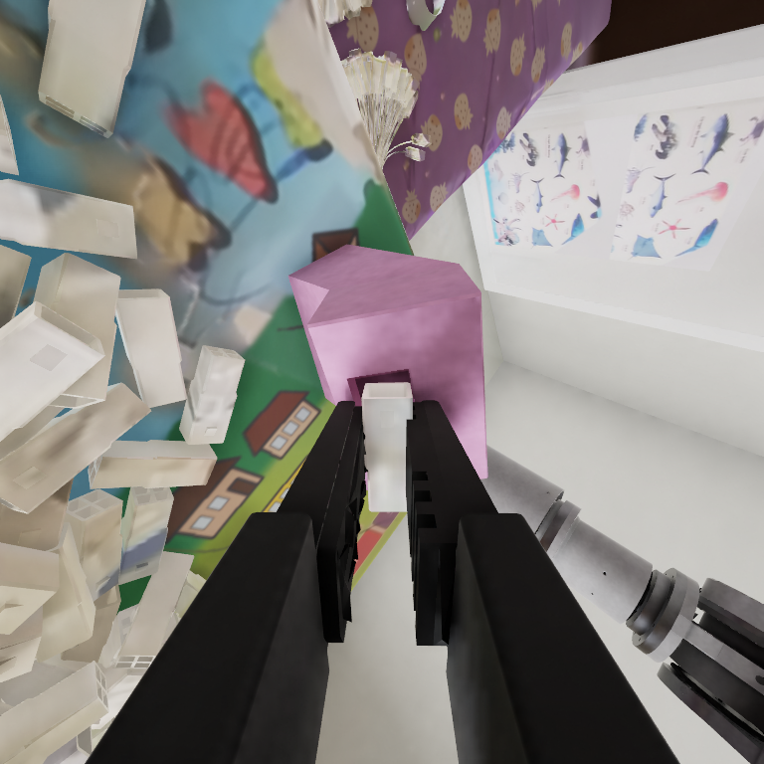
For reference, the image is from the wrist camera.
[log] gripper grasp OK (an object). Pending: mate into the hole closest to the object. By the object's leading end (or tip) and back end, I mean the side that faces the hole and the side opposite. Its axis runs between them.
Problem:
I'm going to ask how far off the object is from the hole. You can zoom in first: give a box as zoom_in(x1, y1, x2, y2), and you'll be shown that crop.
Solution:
zoom_in(300, 310, 480, 490)
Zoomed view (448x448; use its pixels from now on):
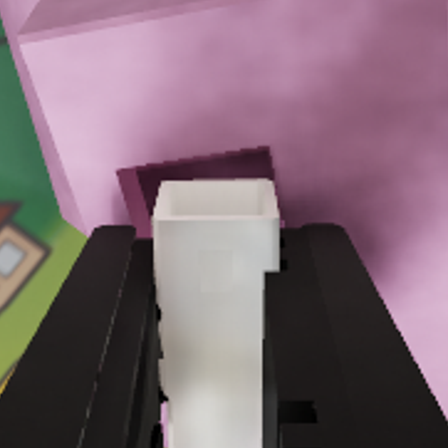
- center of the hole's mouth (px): (224,288)
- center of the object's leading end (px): (219,314)
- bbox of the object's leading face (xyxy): [161, 179, 272, 434]
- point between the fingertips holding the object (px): (218,308)
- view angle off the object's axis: 28°
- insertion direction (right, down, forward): [0.04, -0.54, 0.84]
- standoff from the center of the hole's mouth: 3.5 mm
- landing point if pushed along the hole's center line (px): (220,289)
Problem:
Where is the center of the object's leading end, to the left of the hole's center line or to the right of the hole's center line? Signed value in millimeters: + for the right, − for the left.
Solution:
-0.4
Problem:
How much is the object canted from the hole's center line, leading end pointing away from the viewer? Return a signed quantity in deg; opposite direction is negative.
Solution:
+15
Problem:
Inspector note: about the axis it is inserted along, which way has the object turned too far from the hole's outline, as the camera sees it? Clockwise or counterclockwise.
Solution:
clockwise
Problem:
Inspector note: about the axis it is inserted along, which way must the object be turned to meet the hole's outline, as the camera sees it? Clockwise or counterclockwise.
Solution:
counterclockwise
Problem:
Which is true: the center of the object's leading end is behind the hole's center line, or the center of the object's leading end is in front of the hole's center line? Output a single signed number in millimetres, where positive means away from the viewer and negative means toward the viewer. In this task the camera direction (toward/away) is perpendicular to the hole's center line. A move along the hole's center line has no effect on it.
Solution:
0.0
